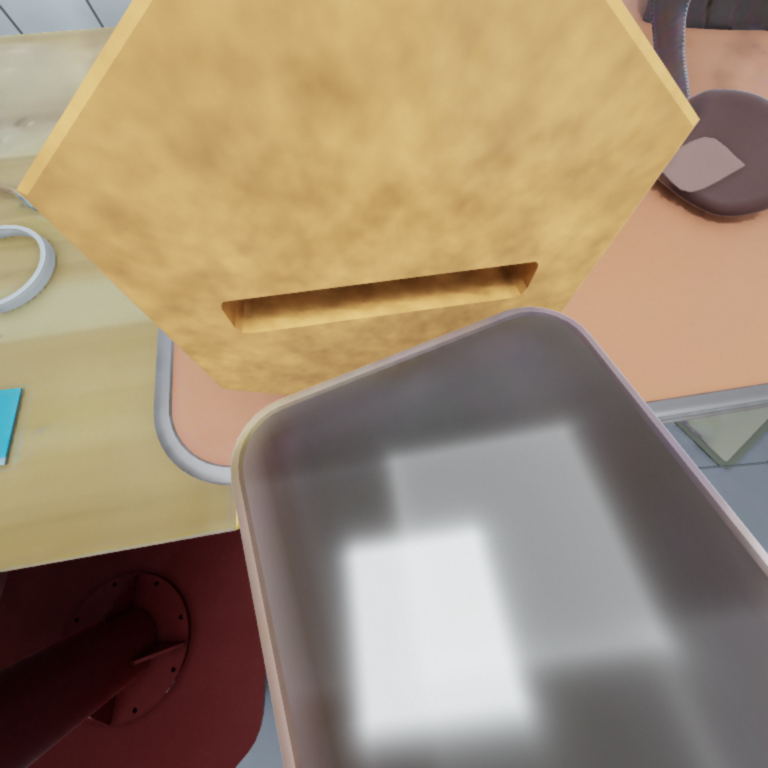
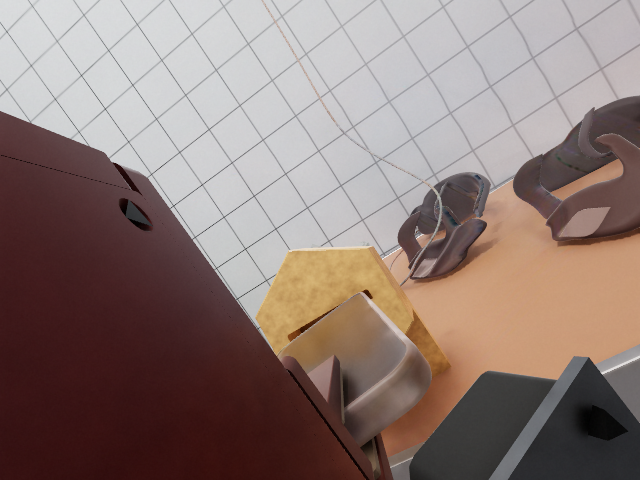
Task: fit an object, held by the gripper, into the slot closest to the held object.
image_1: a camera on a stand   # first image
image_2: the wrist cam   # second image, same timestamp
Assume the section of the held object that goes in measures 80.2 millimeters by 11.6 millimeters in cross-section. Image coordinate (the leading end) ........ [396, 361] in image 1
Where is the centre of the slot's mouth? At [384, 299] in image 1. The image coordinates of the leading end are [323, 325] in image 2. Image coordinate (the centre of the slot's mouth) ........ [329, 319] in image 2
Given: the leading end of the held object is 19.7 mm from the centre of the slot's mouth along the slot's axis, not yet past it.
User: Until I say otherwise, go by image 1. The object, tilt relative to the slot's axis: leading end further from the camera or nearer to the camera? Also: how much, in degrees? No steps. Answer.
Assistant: 6° nearer

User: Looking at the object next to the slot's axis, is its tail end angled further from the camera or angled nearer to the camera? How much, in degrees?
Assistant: 6° further

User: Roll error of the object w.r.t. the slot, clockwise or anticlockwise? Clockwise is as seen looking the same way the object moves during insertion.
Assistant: anticlockwise

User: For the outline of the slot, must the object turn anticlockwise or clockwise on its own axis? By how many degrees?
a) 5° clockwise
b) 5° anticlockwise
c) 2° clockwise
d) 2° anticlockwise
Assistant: a

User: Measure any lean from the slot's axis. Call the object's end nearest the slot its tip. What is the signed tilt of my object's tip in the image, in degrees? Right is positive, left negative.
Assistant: -12°

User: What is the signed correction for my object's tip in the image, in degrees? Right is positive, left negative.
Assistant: 12°

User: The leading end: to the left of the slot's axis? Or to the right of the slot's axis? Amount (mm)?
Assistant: 0.5 mm left
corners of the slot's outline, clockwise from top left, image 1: [217, 302], [541, 261], [522, 296], [240, 334]
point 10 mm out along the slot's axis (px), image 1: [391, 328]
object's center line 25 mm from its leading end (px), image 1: [443, 462]
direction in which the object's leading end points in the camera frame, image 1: [-0.37, -0.85, 0.38]
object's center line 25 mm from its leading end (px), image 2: [323, 333]
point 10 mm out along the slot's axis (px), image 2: [326, 322]
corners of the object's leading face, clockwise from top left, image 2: [285, 345], [353, 294], [361, 306], [293, 357]
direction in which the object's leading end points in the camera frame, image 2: [0.02, 0.04, 1.00]
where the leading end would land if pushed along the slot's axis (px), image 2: [329, 319]
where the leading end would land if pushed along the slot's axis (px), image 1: [383, 299]

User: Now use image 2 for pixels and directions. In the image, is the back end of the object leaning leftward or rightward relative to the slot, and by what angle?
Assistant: Rightward, 13°

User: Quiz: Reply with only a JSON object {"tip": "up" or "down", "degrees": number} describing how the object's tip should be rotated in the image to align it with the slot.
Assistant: {"tip": "up", "degrees": 3}

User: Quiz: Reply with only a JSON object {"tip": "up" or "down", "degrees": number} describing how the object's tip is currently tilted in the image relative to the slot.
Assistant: {"tip": "down", "degrees": 3}
